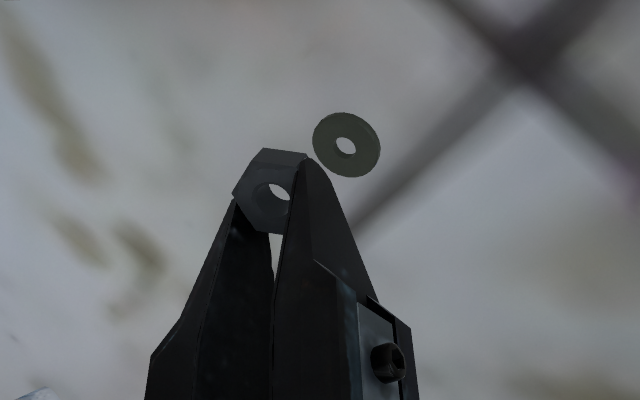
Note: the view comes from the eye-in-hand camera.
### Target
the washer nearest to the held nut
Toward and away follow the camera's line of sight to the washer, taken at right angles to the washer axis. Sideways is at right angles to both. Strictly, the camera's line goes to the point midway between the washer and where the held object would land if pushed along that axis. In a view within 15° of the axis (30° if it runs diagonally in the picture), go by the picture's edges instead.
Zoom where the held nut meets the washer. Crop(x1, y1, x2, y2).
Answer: crop(190, 40, 440, 290)
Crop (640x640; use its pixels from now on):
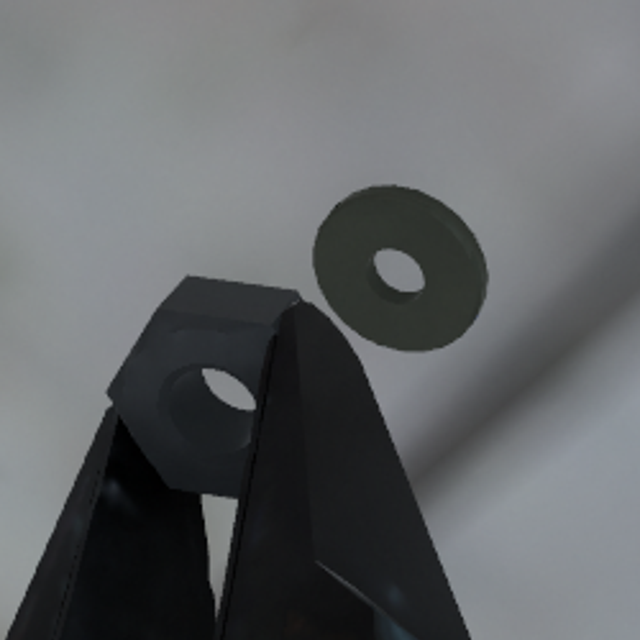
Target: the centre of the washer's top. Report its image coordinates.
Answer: (394, 277)
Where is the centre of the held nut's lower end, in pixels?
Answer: (246, 367)
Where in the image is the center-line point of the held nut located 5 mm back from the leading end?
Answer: (224, 396)
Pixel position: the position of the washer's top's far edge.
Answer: (350, 332)
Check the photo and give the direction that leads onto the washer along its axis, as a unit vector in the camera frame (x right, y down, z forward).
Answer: [0.38, -0.55, 0.75]
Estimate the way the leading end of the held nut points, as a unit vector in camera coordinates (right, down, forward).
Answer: [0.28, -0.46, 0.85]
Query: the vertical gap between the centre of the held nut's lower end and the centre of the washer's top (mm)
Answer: 22.0 mm
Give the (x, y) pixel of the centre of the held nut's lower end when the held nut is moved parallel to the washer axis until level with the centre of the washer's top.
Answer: (352, 234)
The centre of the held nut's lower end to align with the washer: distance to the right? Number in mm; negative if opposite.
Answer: +5.2
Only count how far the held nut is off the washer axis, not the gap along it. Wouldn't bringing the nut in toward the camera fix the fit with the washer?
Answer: No
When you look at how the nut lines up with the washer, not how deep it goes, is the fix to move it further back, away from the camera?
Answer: Yes
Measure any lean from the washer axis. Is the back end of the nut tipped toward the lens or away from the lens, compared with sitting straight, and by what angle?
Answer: Toward the lens, 10°
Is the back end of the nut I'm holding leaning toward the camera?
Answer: Yes.
